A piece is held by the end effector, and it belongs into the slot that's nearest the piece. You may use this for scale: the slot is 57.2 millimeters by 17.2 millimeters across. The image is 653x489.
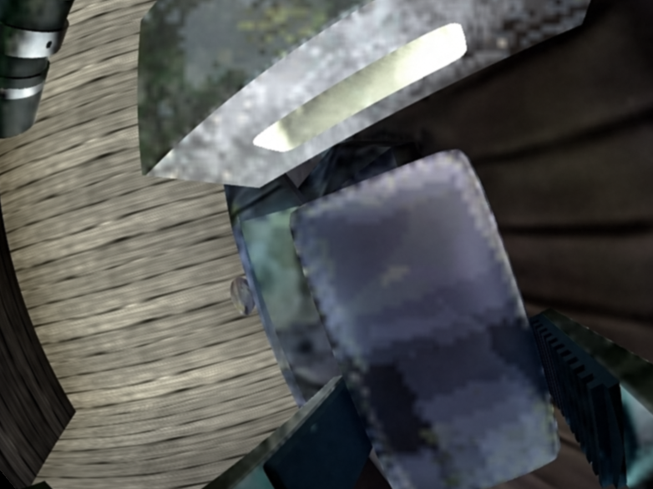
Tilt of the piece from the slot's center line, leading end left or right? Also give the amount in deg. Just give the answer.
1.0° right
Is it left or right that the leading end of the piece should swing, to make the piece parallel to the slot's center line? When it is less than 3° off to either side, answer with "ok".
ok
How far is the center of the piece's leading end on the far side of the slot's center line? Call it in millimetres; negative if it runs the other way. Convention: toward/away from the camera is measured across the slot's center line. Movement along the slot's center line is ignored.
17.3
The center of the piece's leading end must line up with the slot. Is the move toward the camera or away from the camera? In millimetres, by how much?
17.3 mm toward
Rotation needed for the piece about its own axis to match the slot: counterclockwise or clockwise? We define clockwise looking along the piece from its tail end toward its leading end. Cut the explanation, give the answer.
Counterclockwise
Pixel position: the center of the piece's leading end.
[374, 181]
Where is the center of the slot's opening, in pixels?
[356, 94]
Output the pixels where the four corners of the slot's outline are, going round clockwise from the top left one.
[245, 142], [459, 17], [468, 54], [286, 153]
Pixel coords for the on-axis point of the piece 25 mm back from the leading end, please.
[406, 268]
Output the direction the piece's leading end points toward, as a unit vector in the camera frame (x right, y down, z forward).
[-0.33, -0.92, 0.22]
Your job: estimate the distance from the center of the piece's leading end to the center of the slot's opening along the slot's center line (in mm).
17.3
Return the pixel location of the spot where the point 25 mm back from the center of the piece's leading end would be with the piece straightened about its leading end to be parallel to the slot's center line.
[408, 268]
